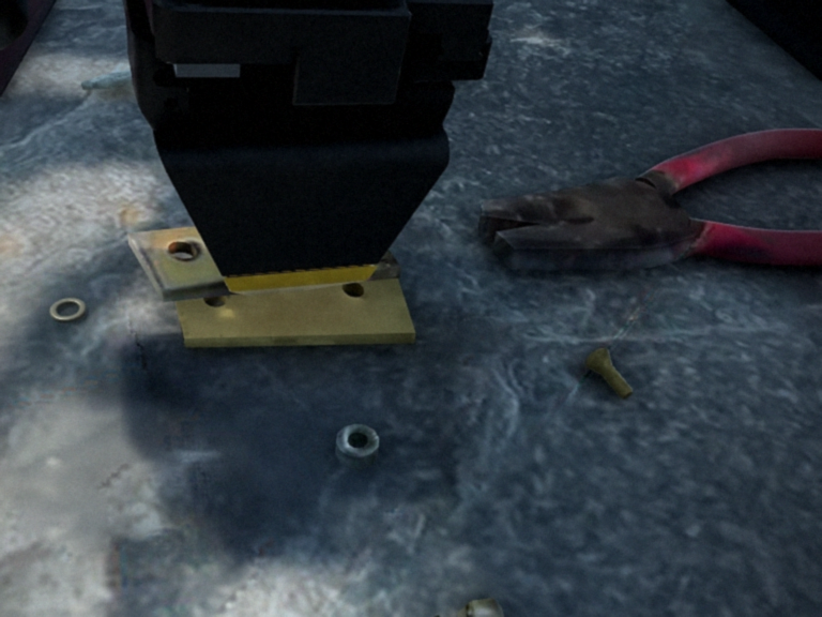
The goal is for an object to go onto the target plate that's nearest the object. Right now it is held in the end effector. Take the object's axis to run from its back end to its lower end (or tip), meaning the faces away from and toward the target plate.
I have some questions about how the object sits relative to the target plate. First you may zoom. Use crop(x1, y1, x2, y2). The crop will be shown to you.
crop(30, 10, 530, 510)
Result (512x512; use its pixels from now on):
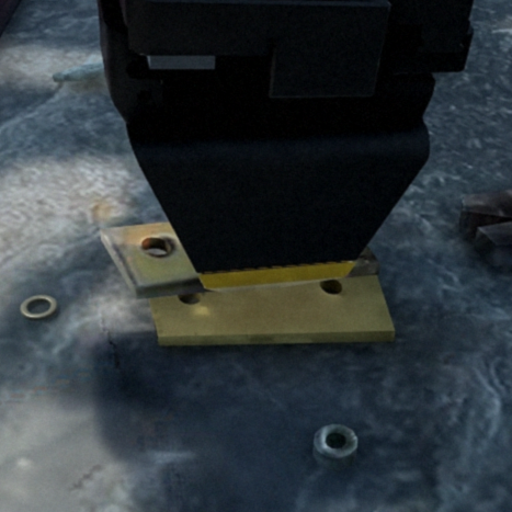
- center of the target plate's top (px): (267, 300)
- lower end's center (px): (240, 256)
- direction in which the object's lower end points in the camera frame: [-0.11, 0.75, 0.65]
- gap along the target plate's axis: 1.59 cm
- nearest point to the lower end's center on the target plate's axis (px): (267, 256)
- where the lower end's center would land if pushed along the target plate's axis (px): (241, 301)
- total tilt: 1.2 deg
